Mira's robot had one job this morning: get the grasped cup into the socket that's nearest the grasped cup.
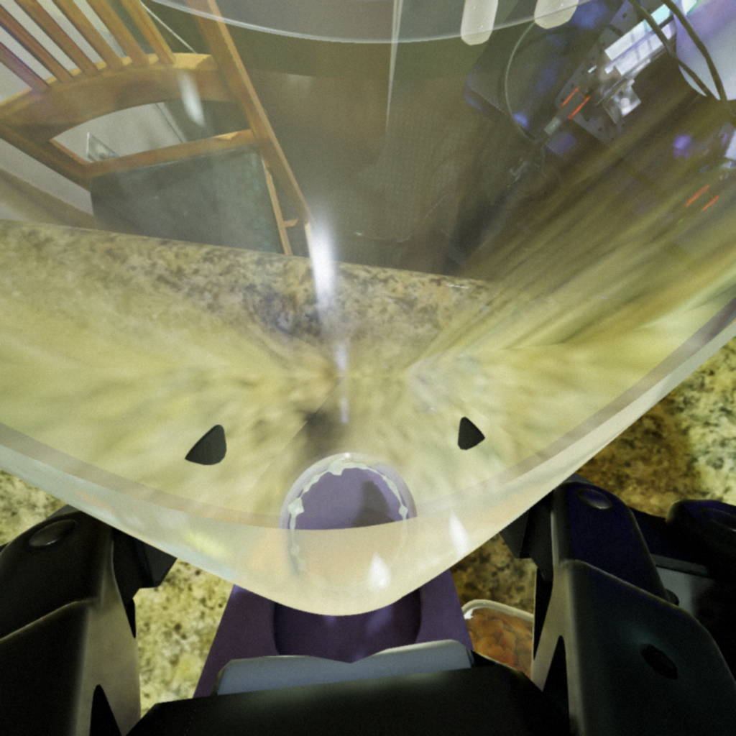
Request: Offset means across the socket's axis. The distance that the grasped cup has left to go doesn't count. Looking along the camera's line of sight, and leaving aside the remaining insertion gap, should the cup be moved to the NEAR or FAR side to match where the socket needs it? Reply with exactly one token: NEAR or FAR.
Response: NEAR

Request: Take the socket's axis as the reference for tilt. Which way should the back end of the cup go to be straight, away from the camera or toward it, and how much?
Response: Away from the camera, 15 degrees.

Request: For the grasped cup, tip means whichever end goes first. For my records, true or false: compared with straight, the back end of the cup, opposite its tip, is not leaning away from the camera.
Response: True

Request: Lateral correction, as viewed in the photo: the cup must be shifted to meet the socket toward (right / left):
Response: Left

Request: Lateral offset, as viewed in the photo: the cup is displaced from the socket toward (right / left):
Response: Right

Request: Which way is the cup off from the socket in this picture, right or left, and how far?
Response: Right, 1.0 mm
